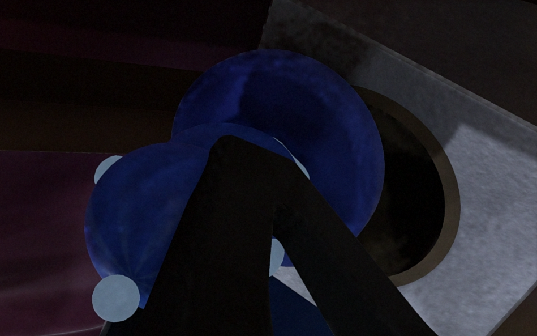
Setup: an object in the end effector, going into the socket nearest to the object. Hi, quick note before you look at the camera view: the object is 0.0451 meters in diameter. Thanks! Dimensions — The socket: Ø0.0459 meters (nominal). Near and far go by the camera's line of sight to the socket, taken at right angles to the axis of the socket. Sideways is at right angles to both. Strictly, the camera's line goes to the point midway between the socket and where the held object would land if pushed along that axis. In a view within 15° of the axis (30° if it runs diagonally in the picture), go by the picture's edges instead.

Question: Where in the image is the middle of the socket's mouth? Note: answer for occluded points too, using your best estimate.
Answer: (343, 192)
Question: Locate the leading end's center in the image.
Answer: (277, 158)
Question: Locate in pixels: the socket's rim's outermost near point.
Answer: (413, 134)
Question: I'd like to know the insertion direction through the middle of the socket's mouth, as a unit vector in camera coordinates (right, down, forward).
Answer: [0.53, -0.42, 0.73]
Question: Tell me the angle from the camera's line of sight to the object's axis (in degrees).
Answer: 31°
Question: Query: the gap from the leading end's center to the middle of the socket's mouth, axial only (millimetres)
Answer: 15 mm
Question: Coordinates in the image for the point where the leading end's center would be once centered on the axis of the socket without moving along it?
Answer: (314, 224)
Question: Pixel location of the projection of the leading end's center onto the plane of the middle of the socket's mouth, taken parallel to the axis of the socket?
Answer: (310, 131)
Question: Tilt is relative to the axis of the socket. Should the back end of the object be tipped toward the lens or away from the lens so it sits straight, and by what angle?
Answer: Away from the lens, 8°
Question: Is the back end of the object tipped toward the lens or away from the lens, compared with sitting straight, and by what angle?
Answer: Toward the lens, 8°
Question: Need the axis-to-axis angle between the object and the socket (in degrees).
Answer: 8°
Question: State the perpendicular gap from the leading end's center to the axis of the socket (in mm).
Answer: 16 mm
